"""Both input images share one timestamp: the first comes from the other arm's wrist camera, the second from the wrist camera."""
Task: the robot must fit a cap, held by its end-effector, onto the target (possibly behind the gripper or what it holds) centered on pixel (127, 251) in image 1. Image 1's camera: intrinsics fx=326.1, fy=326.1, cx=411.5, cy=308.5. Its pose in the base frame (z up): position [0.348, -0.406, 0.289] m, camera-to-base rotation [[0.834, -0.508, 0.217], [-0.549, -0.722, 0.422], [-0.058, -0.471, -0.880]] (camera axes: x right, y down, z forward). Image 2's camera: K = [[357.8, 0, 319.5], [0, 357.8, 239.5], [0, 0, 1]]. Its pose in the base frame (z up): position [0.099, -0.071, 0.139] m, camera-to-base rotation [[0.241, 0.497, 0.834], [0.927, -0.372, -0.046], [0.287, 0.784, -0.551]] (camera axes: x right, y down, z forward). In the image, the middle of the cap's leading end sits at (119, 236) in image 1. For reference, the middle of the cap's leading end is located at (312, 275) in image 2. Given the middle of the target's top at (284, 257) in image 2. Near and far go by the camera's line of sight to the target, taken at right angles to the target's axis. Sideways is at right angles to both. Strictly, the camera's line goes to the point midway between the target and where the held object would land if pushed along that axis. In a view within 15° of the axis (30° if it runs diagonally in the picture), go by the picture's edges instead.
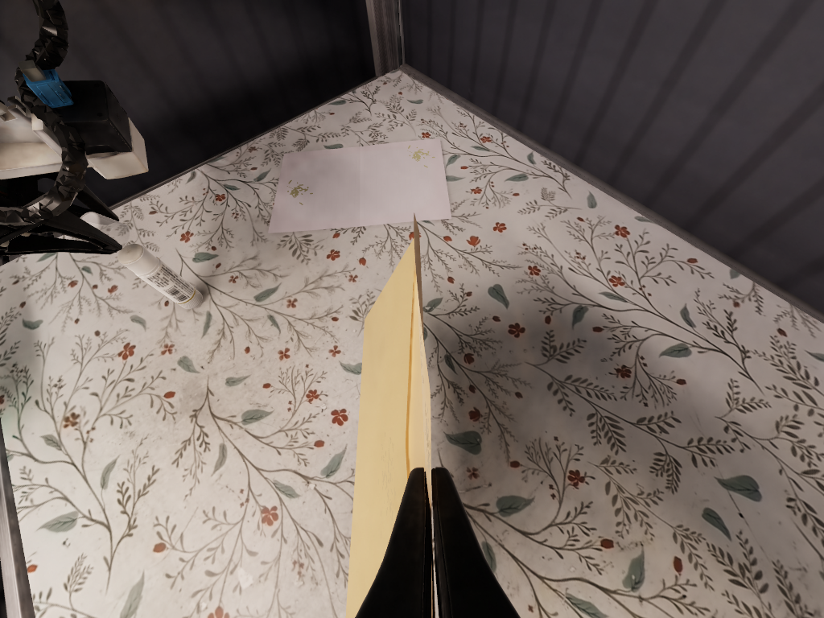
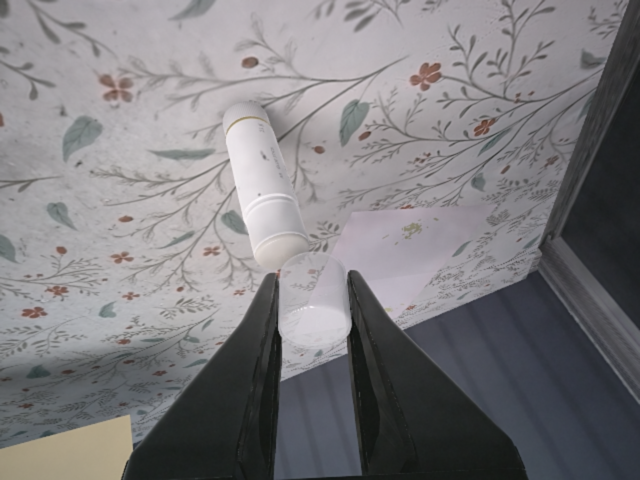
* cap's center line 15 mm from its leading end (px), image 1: (100, 230)
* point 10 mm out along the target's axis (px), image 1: (118, 244)
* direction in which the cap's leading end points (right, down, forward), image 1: [0.21, 0.17, 0.96]
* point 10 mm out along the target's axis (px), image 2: (290, 278)
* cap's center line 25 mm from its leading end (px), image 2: (315, 329)
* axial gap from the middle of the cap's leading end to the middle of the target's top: 11 mm
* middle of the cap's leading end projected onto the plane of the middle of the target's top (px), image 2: (305, 252)
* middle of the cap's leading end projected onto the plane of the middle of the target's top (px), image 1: (128, 244)
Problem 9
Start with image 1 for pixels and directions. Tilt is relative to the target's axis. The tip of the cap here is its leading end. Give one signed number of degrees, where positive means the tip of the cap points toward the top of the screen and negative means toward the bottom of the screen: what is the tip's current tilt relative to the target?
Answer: 19.6
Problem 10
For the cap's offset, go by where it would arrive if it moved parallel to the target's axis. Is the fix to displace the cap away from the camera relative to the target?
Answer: No
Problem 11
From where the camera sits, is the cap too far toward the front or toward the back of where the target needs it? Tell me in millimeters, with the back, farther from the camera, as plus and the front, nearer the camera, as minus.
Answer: +7 mm
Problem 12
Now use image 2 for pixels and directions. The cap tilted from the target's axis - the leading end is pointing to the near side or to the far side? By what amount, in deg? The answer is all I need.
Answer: far side, 15.7 degrees
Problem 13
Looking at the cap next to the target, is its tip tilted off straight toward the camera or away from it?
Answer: Its tip is tilted off away from the camera.
